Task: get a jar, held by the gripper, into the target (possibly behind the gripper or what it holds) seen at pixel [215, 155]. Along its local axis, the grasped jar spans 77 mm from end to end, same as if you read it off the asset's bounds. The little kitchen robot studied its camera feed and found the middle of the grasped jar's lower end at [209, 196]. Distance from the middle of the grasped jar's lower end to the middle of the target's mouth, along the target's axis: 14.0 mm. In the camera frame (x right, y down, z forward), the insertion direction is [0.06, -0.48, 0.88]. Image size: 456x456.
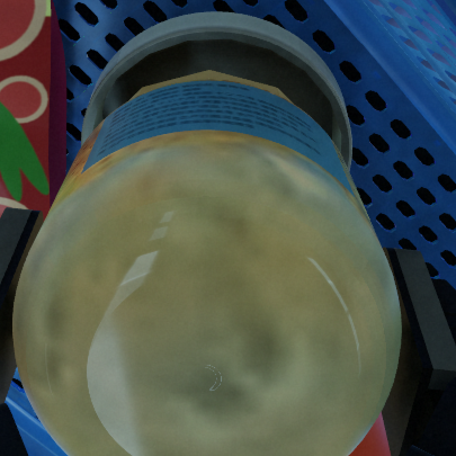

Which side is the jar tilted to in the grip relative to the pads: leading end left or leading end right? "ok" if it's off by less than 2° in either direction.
ok
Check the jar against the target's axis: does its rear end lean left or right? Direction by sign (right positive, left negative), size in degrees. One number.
1
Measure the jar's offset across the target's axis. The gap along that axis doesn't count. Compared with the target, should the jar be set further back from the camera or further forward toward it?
Further forward
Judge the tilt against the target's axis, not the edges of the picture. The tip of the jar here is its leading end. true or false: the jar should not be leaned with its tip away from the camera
true
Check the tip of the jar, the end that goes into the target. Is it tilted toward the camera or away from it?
Away from it
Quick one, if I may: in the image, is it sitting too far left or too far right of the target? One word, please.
left
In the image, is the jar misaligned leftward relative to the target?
Yes
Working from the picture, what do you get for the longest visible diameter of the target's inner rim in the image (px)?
250
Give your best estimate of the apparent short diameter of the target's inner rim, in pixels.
215
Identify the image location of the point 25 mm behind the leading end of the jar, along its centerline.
[208, 239]
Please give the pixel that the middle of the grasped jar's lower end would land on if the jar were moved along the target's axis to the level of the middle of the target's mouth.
[211, 166]
